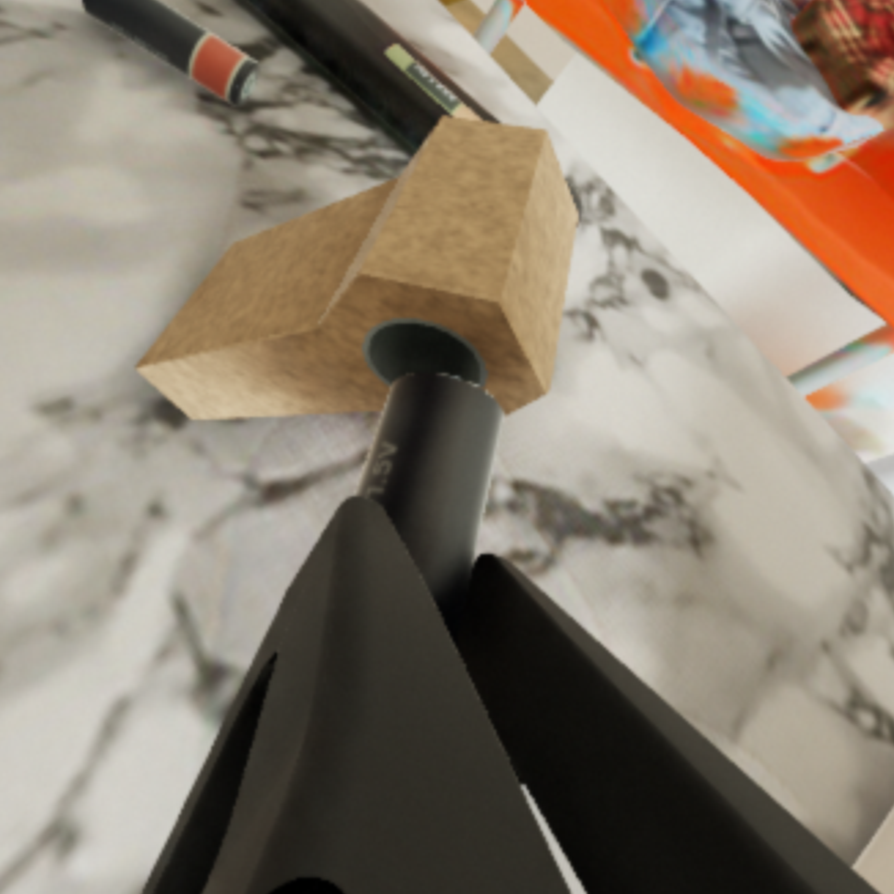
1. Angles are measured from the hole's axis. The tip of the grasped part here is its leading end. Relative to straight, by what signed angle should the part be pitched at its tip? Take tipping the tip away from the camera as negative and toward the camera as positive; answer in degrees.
-8°

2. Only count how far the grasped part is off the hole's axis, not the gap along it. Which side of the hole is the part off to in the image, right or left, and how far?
Right, 4.3 mm

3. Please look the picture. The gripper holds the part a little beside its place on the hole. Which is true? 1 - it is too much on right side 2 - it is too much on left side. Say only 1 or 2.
1

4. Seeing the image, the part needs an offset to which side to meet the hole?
The left

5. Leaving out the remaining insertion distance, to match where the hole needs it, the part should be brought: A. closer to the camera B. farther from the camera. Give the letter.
B

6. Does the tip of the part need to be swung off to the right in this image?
Yes.
